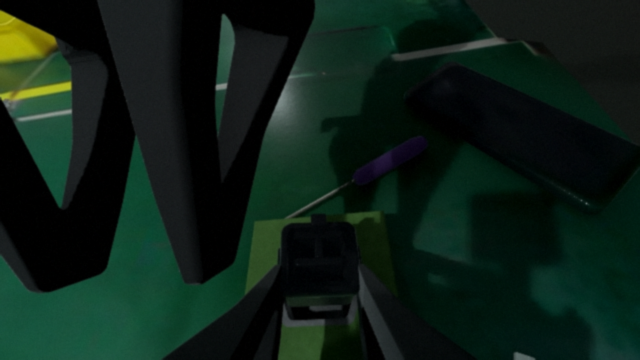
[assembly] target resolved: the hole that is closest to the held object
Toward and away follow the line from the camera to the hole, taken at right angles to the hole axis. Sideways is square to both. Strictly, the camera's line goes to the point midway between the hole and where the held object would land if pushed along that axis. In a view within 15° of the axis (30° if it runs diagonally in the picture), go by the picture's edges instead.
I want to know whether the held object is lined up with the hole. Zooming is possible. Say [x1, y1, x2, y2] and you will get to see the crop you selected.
[230, 210, 380, 360]
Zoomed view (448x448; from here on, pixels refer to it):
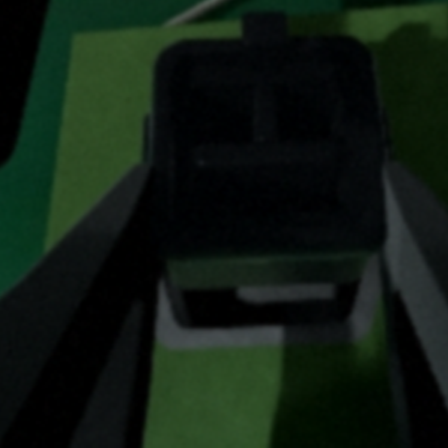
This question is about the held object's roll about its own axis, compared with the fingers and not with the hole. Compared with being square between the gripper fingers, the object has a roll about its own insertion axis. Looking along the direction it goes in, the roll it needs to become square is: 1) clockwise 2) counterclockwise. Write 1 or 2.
1
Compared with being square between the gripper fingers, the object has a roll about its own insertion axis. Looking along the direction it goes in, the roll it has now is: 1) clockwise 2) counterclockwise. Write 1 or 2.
2
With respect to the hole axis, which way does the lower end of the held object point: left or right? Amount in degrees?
left, 9.0 degrees
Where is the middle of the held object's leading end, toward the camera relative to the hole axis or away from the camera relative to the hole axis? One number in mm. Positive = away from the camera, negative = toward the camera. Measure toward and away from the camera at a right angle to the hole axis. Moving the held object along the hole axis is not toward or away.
-2
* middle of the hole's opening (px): (261, 235)
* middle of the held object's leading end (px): (264, 195)
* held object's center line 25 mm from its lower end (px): (268, 128)
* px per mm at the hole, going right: 6.0
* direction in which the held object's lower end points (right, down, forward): [-0.03, 0.60, 0.80]
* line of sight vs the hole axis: 17.5 degrees
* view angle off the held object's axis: 18.7 degrees
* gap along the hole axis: 22 mm
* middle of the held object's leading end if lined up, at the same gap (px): (240, 194)
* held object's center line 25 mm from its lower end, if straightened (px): (235, 132)
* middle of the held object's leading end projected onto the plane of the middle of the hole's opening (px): (282, 236)
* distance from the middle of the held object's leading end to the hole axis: 4 mm
